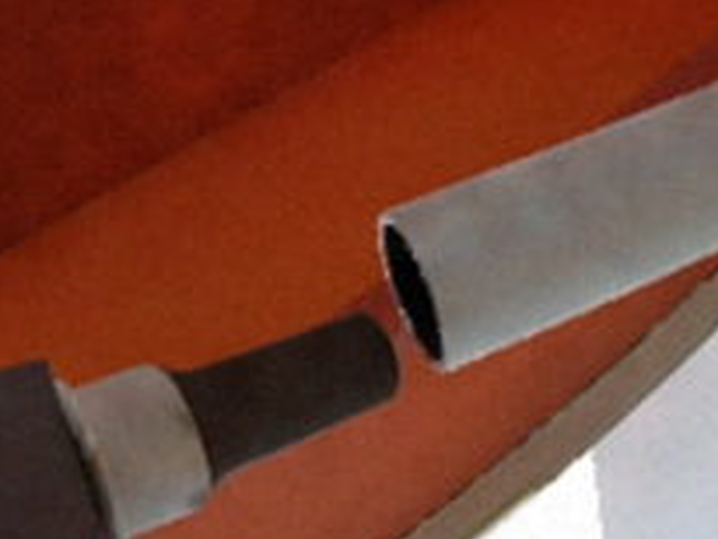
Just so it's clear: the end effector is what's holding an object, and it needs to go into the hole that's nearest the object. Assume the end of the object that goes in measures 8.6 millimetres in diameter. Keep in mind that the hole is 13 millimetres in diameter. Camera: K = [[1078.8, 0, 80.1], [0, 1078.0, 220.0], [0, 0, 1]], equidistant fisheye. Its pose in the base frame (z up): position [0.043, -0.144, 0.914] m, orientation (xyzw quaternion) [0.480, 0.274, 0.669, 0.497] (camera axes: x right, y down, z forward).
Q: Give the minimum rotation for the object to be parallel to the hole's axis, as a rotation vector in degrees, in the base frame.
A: [-7, 0, 12]
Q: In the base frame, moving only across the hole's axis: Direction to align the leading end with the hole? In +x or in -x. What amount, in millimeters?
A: 2.4 mm +x
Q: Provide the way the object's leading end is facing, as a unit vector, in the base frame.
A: [0.26, 0.95, 0.16]
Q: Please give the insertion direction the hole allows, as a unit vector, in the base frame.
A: [0.06, 1.00, 0.03]
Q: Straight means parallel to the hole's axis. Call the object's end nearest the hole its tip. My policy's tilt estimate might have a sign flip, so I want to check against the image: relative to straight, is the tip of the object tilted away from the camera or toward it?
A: The tip is tilted away from the camera.
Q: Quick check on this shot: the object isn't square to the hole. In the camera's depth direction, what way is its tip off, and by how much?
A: Away from the camera, 13.7°
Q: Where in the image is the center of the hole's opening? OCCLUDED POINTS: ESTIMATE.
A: (411, 292)
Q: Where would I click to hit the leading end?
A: (378, 354)
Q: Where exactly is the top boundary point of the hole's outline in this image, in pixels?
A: (383, 223)
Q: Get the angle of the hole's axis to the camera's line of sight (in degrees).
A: 77.6
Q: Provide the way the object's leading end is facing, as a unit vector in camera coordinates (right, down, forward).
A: [0.93, -0.31, 0.19]
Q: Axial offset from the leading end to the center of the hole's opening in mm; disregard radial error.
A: 4.8 mm
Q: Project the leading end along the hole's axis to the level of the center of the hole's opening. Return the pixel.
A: (428, 333)
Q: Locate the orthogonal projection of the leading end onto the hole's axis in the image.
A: (361, 312)
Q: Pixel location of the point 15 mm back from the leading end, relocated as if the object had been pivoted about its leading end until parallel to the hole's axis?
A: (216, 417)
